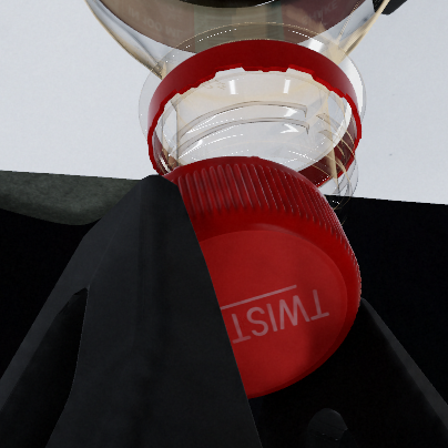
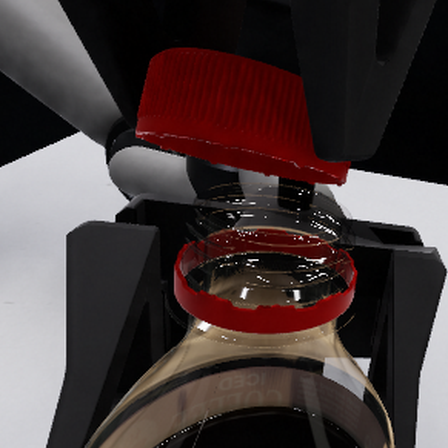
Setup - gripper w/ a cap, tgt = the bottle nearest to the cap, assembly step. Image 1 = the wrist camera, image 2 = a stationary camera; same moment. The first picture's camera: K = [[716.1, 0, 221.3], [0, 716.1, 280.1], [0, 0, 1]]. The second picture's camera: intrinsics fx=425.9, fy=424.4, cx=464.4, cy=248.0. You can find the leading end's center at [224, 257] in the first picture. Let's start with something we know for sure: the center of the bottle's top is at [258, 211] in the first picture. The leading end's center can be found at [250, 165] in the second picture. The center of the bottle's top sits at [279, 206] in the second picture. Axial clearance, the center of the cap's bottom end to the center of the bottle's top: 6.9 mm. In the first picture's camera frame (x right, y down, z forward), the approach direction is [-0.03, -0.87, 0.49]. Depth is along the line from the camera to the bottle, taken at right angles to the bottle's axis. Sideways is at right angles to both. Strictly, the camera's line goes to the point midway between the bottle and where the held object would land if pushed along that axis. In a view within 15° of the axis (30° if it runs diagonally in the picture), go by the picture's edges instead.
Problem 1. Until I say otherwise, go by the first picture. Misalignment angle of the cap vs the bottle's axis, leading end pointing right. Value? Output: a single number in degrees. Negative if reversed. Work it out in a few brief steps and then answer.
Leading end at [224, 257]
10 mm back along its center line: [238, 307]
If it were straight, that would be at [226, 327]
The difference has a component of 12.7 px right
At about 8.36 px/mm, that's 12.7 / 8.36 = 1.5 mm
Its back end leans asin(1.5 / 10) = 9° that way, so its leading end points left
=> -9
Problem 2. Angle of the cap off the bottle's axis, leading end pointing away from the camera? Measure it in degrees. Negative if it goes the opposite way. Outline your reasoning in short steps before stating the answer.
If it were straight, the cap would be seen about 59° from end-on
It's seen about 37° from end-on
Its back end leans 59 - 37 = 22° closer to the camera, so its leading end points farther from the camera
=> +22
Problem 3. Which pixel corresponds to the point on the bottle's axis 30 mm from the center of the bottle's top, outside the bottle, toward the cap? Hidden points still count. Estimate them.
[273, 430]
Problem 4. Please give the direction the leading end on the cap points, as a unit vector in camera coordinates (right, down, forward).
[-0.16, -0.61, 0.78]
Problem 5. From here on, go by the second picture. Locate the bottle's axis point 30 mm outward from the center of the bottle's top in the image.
[297, 16]
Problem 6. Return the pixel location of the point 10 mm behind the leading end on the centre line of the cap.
[262, 104]
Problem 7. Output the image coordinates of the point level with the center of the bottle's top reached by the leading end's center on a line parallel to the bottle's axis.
[248, 205]
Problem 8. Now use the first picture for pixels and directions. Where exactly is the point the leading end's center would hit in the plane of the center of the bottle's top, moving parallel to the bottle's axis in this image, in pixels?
[222, 213]
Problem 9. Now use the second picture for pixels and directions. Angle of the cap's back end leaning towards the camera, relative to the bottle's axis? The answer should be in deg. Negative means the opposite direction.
-23
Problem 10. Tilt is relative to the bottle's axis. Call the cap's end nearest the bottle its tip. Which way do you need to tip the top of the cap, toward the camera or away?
toward
